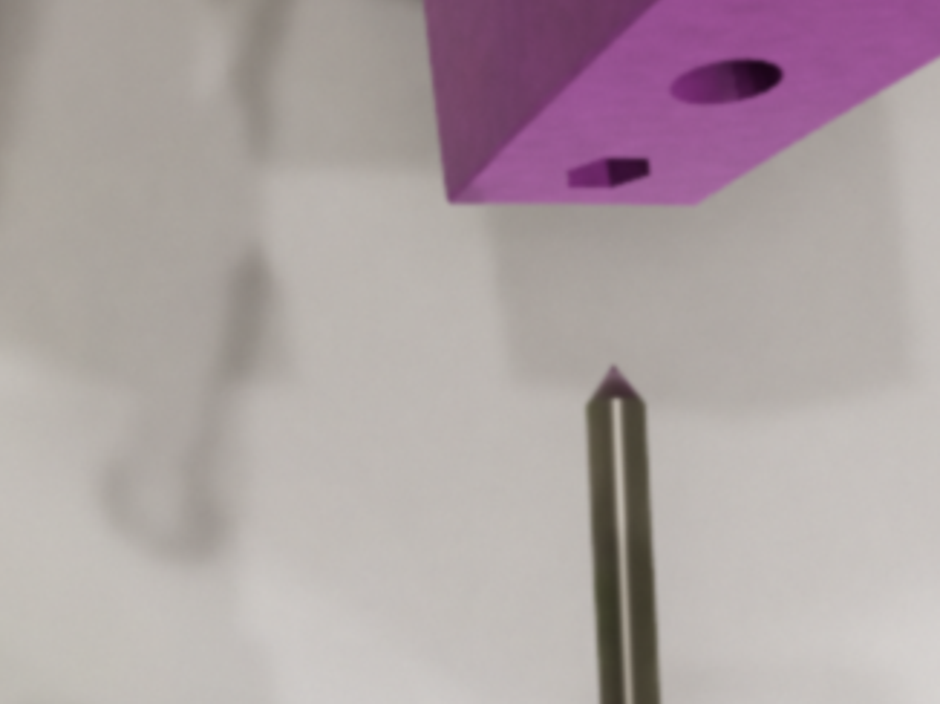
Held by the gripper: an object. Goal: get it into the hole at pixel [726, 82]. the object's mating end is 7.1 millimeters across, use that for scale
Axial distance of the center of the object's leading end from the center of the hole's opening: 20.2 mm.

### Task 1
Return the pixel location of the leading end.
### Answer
(613, 363)
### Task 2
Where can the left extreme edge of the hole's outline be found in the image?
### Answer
(669, 90)
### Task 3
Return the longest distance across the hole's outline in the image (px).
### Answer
114
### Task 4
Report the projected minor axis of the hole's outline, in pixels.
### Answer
42
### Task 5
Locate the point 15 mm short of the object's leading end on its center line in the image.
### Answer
(623, 563)
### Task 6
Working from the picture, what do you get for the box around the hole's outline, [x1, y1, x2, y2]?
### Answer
[670, 59, 782, 104]
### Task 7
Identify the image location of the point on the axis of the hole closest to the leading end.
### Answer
(769, 335)
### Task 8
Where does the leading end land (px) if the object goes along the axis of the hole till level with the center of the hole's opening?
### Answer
(576, 115)
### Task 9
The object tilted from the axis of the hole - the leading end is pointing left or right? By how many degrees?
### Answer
5° right
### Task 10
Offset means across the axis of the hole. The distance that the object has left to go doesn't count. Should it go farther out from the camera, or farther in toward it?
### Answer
Farther in toward the camera, 1.9 mm.
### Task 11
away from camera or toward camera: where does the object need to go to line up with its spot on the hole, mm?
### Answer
toward camera, 1.9 mm
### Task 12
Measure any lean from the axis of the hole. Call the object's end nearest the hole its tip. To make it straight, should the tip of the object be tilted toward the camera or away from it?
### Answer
The tip should be tilted 4° toward the camera.
